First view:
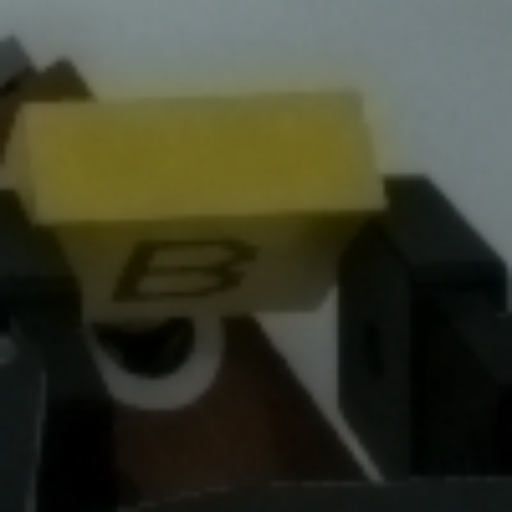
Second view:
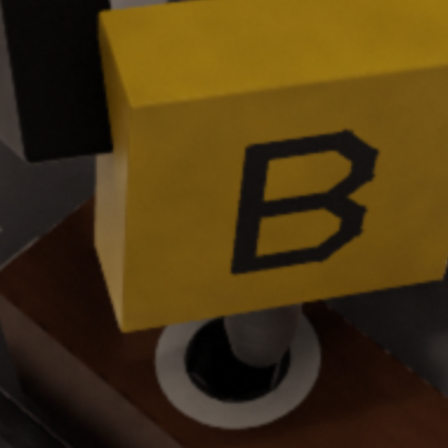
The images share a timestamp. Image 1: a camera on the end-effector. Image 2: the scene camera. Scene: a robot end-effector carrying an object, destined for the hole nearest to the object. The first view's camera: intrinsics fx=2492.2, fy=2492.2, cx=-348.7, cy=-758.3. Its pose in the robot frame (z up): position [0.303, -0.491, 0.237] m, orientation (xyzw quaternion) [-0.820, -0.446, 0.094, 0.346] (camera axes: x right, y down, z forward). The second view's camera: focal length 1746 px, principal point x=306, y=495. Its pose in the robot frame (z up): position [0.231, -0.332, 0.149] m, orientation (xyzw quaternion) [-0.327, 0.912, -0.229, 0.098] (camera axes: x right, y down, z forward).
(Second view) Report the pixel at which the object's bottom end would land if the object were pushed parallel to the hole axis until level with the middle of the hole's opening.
x=259, y=360
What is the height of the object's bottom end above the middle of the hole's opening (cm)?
0.2 cm
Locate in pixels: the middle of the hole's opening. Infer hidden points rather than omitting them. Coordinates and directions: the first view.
x=143, y=323
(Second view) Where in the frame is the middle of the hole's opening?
x=237, y=357
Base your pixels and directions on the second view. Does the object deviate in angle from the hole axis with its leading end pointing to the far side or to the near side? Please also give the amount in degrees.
near side, 2°
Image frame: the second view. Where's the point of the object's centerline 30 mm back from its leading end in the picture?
x=296, y=86
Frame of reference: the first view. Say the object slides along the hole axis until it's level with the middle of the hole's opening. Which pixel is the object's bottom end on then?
x=123, y=313
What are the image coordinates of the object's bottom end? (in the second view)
x=257, y=346
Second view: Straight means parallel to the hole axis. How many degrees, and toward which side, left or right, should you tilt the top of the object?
8 degrees, left
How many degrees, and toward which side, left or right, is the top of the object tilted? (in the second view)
8 degrees, right
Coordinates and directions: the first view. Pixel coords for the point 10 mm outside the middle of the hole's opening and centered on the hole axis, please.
x=180, y=283
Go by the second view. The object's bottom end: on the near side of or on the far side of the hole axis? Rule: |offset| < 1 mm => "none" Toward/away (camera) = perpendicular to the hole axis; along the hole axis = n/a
none
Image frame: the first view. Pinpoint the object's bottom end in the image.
x=130, y=305
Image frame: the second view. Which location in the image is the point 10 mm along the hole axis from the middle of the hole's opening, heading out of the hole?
x=229, y=288
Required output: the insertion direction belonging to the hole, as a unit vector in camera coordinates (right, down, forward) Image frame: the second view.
[0.03, 0.48, 0.88]
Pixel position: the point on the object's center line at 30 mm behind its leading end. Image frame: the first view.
x=190, y=178
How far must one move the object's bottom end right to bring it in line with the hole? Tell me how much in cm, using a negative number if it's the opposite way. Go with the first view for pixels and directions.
+0.2
